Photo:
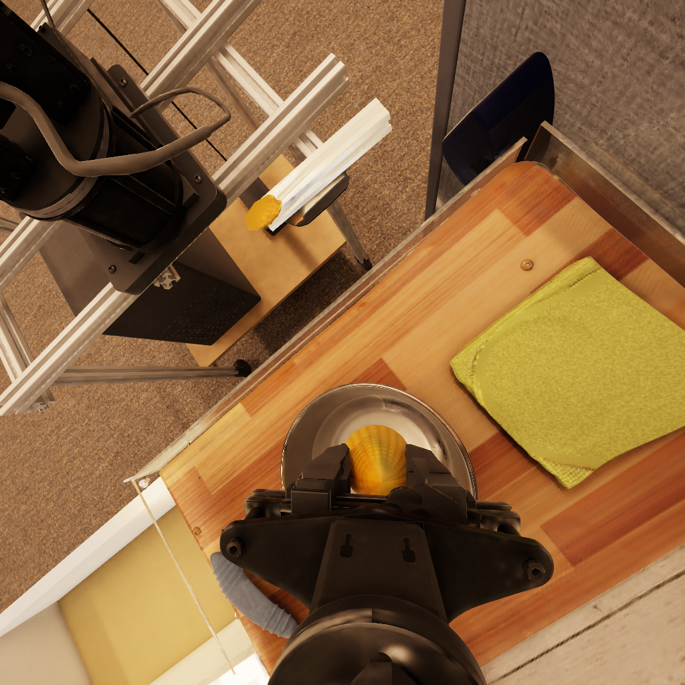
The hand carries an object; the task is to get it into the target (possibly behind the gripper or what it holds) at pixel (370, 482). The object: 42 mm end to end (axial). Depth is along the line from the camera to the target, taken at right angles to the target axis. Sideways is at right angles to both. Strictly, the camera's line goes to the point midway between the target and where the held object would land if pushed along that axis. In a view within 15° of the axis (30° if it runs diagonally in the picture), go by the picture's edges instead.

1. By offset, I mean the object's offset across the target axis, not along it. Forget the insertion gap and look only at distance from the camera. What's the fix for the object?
Move it away from the camera.
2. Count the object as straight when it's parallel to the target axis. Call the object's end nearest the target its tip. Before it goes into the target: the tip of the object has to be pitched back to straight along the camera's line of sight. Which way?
Toward the lens
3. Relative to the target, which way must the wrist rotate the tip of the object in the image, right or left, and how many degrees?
Right, 8 degrees
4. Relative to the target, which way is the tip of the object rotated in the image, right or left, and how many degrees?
Left, 8 degrees
